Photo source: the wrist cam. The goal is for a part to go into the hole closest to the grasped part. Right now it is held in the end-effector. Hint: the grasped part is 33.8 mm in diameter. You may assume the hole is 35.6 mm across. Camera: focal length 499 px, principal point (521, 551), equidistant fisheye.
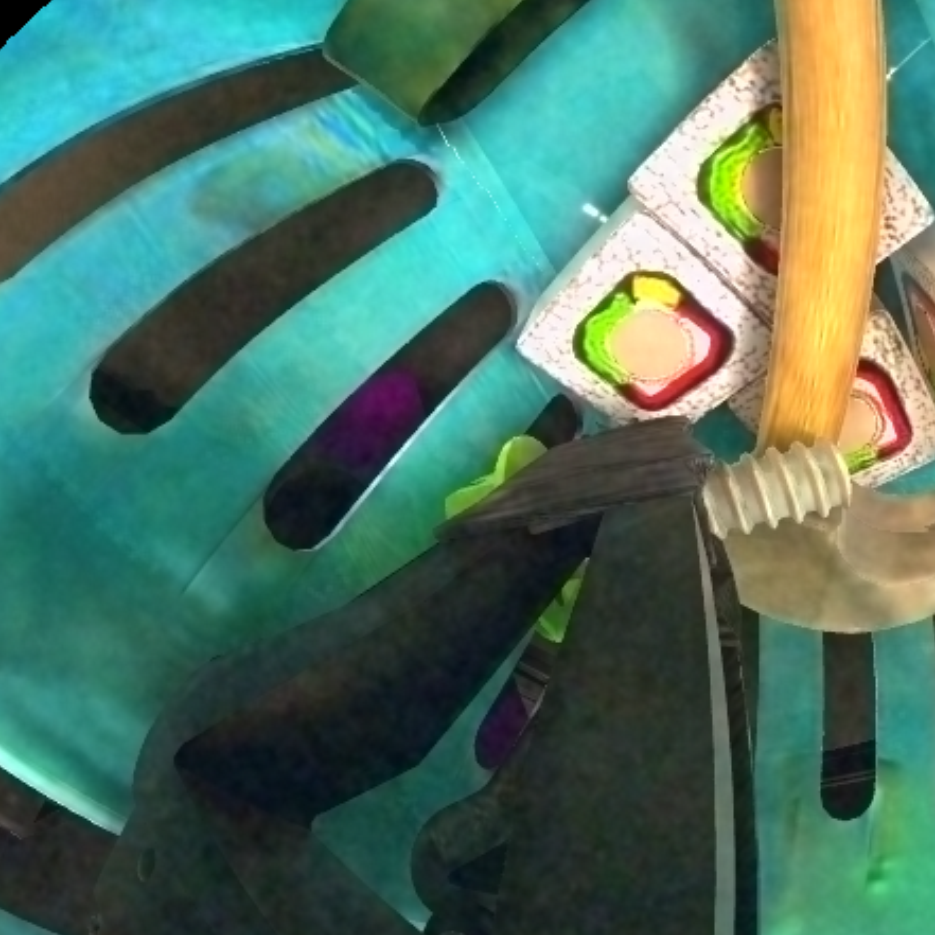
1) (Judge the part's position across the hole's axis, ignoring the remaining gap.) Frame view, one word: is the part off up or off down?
down
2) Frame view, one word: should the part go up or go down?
up
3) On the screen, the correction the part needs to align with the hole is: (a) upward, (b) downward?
(a) upward
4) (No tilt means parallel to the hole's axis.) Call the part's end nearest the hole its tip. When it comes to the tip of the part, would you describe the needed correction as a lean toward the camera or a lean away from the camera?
Away
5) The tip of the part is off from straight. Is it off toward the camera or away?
toward
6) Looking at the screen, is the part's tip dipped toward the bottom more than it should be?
Yes
